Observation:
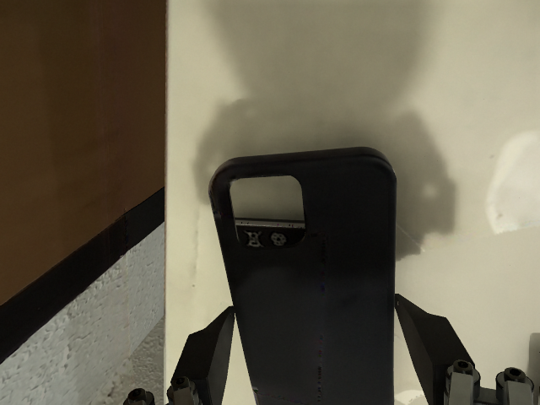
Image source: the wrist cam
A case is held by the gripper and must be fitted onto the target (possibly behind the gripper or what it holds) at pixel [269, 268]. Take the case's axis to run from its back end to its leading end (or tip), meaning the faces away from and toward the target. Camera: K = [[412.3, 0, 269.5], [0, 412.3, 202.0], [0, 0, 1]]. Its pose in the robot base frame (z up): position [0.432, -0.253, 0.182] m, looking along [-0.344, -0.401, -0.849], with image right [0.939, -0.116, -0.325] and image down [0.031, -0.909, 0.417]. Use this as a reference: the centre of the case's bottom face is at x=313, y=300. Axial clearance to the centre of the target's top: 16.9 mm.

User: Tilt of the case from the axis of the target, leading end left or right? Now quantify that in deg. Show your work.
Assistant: Leading end at x=313, y=300
10 mm back along its center line: x=314, y=315
If it were straight, that would be at x=308, y=313
The difference has a component of 6.1 px right
At about 2.19 px/mm, that's 6.1 / 2.19 = 2.8 mm
Its back end leans asin(2.8 / 10) = 16° that way, so its leading end points left
Answer: 16° left
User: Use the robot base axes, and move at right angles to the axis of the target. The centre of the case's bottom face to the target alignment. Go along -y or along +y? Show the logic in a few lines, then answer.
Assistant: Move right ≈ -27.3 mm, along [0.90, -0.45, 0.00]
Move farther from the camera ≈ 8.5 mm, along [-0.45, -0.90, 0.00]
y: -27.3 × -0.45 + 8.5 × -0.9 = 4.6 mm
Answer: +y
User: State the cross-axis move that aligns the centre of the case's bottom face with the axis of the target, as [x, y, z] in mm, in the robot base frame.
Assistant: [-28.2, 4.6, 0.0]
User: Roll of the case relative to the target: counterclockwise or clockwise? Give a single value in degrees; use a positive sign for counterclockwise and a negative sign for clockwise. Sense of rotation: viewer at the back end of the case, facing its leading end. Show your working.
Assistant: Across its leading end, its midline runs from x=239, y=305 to x=390, y=295
Matched to the target, that would run from x=239, y=305 to x=390, y=295
So it's rolled about 0°
Answer: 0
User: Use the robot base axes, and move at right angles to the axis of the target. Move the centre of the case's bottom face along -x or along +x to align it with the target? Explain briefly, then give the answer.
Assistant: Move right ≈ -27.3 mm, along [0.90, -0.45, 0.00]
Move farther from the camera ≈ 8.5 mm, along [-0.45, -0.90, 0.00]
x: -27.3 × 0.9 + 8.5 × -0.45 = -28.4 mm
Answer: -x
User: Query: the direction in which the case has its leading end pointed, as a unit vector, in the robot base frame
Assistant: [-0.27, 0.08, -0.96]
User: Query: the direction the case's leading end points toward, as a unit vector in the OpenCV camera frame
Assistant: [0.05, -0.48, 0.87]
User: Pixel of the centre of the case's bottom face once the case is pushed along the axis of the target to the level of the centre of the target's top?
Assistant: x=320, y=280
